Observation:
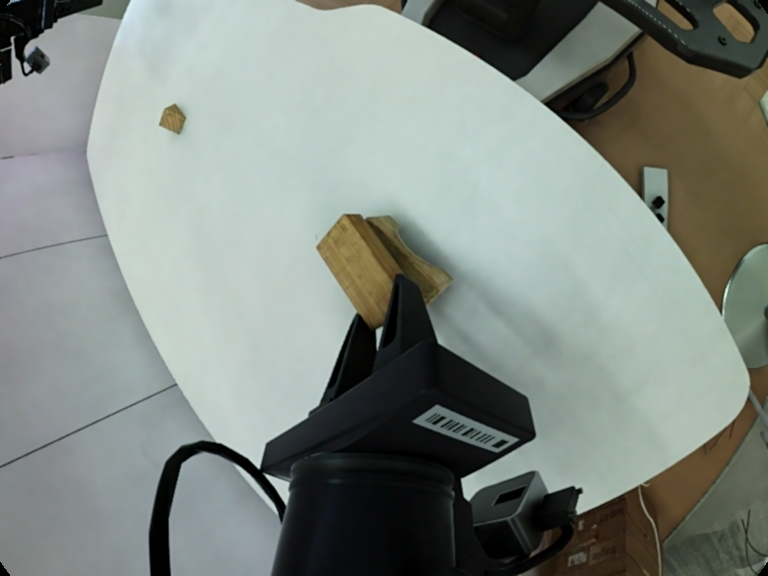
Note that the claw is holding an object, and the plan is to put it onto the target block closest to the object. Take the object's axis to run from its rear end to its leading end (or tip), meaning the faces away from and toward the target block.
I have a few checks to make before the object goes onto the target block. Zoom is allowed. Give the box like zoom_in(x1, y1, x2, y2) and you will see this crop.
zoom_in(280, 190, 460, 370)
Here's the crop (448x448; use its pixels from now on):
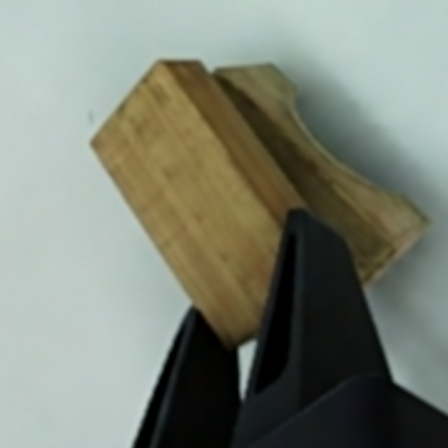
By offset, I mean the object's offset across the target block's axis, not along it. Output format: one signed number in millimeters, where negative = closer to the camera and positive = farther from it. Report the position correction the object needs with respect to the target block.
-5.0
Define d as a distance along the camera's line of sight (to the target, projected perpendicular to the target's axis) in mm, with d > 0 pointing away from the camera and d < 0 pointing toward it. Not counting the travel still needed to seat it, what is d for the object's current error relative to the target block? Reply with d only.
5.0
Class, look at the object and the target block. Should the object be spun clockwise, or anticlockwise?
anticlockwise
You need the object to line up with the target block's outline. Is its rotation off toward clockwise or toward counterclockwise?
It's off toward clockwise.
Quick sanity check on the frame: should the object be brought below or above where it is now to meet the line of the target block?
Below
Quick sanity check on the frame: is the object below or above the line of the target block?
Above
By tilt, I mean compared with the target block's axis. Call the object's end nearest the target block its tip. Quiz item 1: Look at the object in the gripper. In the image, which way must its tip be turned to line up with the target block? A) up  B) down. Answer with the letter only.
A
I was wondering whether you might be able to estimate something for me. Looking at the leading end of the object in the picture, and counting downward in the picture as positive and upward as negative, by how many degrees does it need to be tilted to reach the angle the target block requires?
-4°
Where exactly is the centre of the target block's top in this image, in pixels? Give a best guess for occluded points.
(266, 197)
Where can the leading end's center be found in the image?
(232, 197)
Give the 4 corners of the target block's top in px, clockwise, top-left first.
(214, 63), (399, 249), (317, 332), (150, 153)
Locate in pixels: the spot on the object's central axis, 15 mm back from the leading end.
(192, 205)
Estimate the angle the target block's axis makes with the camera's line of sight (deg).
30°
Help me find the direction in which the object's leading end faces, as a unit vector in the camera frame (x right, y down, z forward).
[0.54, -0.17, 0.83]
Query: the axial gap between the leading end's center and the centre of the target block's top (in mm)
5.8 mm
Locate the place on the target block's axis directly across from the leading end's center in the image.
(254, 202)
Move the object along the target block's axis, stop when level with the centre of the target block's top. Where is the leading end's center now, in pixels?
(244, 192)
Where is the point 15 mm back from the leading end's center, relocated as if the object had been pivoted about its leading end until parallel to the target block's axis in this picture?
(196, 209)
